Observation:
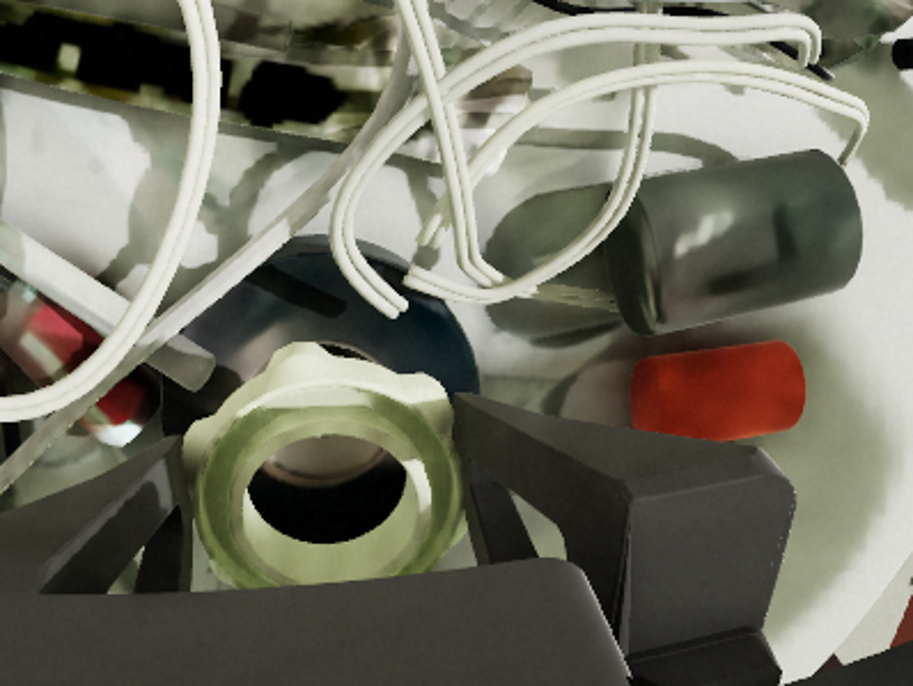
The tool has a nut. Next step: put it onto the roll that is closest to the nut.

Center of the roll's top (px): [322, 412]
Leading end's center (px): [326, 475]
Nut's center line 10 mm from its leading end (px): [329, 501]
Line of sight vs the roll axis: 23°
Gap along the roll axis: 42.8 mm
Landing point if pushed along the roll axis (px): [318, 391]
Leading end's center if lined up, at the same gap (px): [330, 500]
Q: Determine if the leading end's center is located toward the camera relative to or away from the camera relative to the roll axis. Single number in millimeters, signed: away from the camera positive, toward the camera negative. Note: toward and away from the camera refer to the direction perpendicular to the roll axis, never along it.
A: -5.3
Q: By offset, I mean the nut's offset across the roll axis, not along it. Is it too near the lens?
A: Yes
